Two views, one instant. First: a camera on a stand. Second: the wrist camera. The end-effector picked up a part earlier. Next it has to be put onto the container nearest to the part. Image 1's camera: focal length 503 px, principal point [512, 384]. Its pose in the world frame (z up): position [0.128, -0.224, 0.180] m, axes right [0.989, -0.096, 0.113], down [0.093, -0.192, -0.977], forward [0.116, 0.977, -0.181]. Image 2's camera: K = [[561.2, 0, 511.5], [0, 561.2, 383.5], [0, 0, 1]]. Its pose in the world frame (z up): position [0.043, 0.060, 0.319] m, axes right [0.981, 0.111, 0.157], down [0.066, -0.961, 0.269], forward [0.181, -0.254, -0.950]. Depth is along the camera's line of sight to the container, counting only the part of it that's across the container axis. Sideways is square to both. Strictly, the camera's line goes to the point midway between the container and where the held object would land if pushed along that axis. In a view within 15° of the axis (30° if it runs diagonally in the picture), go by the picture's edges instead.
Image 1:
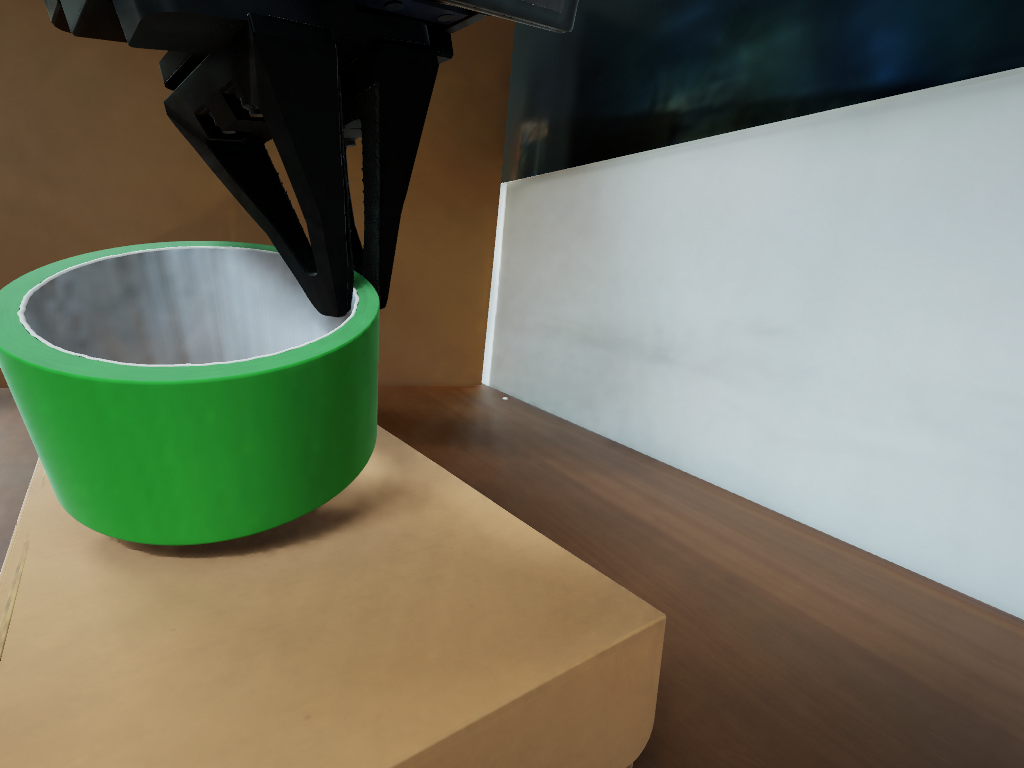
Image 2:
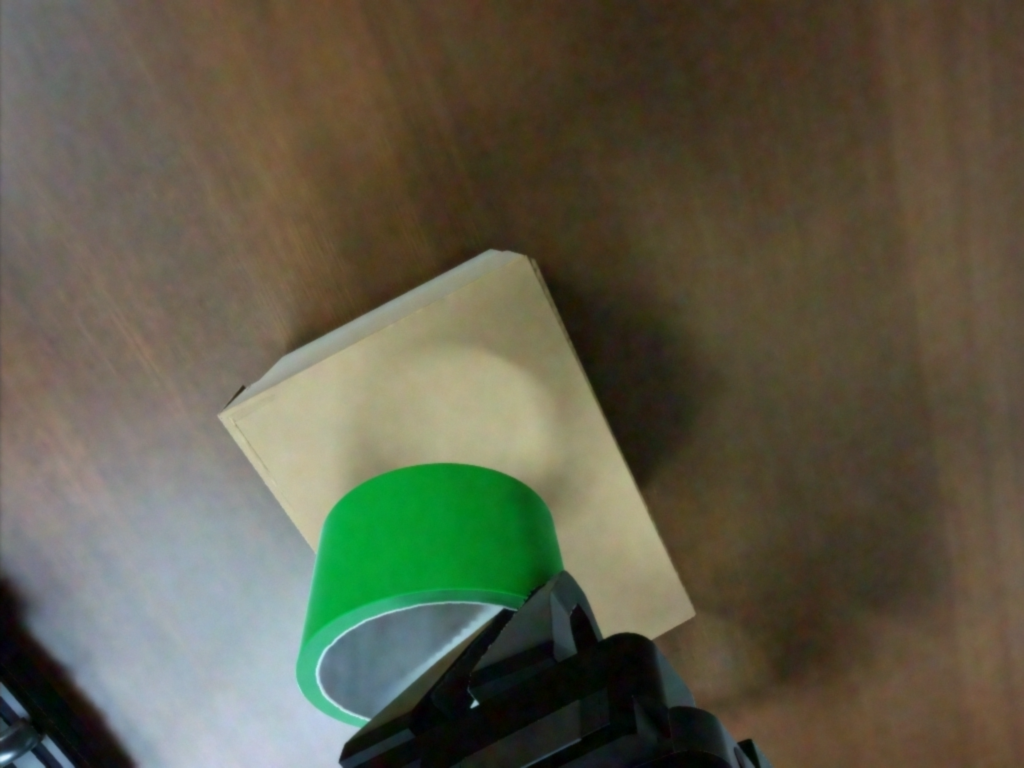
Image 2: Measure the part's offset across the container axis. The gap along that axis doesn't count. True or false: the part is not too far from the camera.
True

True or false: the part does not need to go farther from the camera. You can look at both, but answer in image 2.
False

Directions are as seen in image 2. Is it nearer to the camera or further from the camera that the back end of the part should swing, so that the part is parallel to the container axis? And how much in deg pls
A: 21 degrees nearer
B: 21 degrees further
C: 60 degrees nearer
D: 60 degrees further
A

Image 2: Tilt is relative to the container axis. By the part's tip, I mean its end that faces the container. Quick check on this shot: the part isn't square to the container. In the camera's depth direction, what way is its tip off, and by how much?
Toward the camera, 21°

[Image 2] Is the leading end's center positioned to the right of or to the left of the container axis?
Left

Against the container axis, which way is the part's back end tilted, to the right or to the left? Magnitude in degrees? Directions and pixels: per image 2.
Left, 4 degrees

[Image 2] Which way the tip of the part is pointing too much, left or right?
It points too much to the right.
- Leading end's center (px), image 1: [232, 434]
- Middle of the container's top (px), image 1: [293, 511]
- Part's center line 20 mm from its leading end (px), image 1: [224, 382]
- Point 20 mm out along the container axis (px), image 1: [295, 453]
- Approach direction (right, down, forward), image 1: [-0.11, 0.98, 0.18]
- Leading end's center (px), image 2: [439, 545]
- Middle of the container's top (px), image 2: [486, 530]
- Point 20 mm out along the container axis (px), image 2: [492, 556]
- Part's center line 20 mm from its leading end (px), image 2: [441, 591]
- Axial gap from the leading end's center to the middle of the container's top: 23 mm
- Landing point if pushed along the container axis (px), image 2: [438, 516]
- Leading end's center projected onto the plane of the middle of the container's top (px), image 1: [231, 499]

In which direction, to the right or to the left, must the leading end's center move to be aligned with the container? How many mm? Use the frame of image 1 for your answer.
Right, 18 mm

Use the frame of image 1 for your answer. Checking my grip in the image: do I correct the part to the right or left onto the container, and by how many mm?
Right, 18 mm
